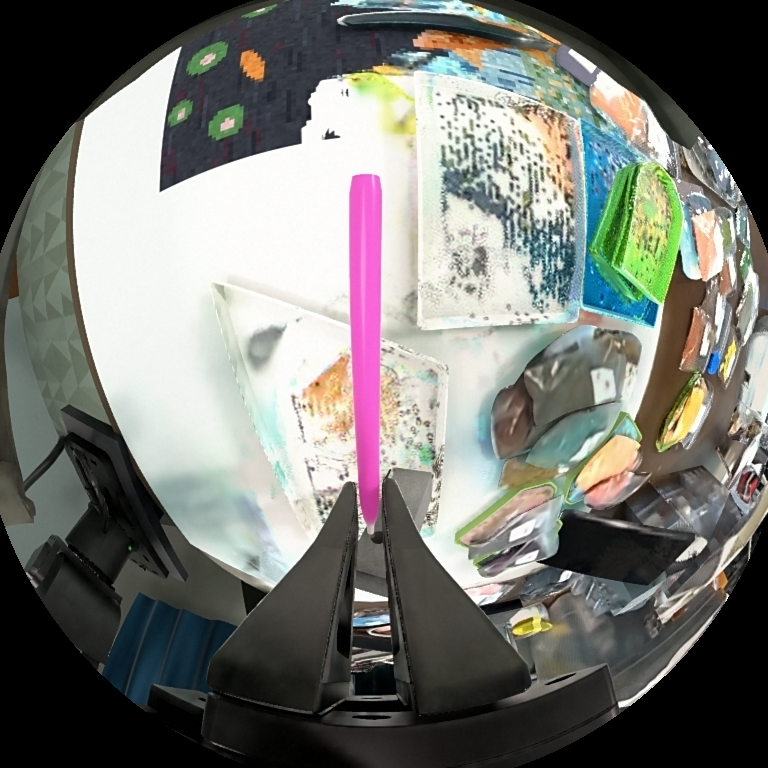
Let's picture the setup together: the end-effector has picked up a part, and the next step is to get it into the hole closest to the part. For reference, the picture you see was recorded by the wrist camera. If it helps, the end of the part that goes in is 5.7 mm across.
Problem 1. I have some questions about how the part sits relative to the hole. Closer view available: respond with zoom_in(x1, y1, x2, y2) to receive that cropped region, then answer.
zoom_in(330, 470, 430, 570)
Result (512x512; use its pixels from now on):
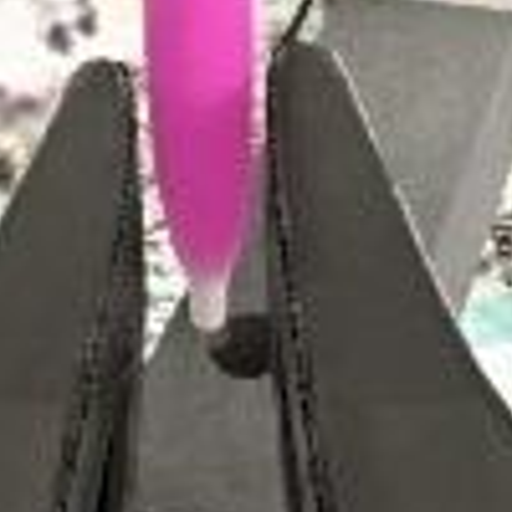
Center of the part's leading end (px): [208, 316]
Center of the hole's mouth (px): [249, 345]
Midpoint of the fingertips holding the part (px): [204, 103]
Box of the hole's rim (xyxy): [207, 312, 292, 378]
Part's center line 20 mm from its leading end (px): [203, 177]
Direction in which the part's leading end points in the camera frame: [-0.01, 0.88, 0.48]
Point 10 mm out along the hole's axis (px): [235, 274]
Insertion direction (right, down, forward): [0.10, 0.91, 0.39]
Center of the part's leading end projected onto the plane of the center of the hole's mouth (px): [212, 332]
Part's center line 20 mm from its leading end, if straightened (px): [172, 157]

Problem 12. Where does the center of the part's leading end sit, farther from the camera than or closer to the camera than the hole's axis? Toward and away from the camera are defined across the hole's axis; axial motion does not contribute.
Farther

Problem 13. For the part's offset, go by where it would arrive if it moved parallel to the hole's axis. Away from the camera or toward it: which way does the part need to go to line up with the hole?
toward

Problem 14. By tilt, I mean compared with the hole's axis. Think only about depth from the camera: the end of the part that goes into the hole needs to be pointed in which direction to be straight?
Toward the camera

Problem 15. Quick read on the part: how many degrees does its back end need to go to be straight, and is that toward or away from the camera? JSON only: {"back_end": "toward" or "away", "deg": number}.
{"back_end": "away", "deg": 7}
